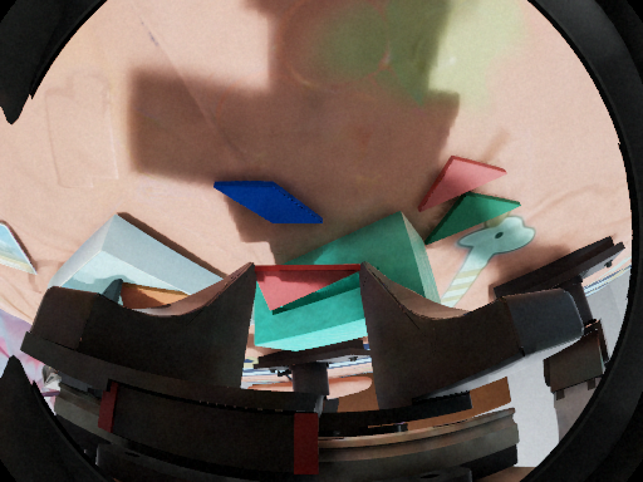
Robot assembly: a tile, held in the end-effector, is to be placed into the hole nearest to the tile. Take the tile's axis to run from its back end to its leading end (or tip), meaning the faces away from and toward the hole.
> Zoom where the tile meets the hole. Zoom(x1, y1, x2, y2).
zoom(180, 150, 390, 360)
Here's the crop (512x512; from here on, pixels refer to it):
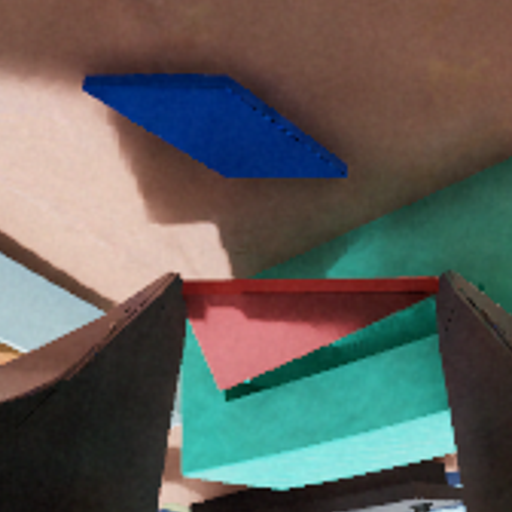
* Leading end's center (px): [314, 343]
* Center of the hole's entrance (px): [338, 351]
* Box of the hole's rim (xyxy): [223, 282, 489, 402]
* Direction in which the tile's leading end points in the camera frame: [0.70, 0.41, 0.58]
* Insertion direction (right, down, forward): [0.59, 0.38, 0.72]
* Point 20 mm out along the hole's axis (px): [291, 333]
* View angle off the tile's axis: 52°
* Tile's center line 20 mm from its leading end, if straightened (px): [263, 324]
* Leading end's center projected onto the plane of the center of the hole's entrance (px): [329, 349]

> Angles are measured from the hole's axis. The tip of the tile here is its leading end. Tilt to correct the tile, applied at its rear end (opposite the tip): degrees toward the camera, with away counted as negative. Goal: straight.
10°

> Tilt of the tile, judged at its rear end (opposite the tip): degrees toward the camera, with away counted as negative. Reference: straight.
-10°

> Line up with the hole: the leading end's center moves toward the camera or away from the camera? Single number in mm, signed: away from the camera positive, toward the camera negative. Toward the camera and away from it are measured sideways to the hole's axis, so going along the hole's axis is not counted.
-3
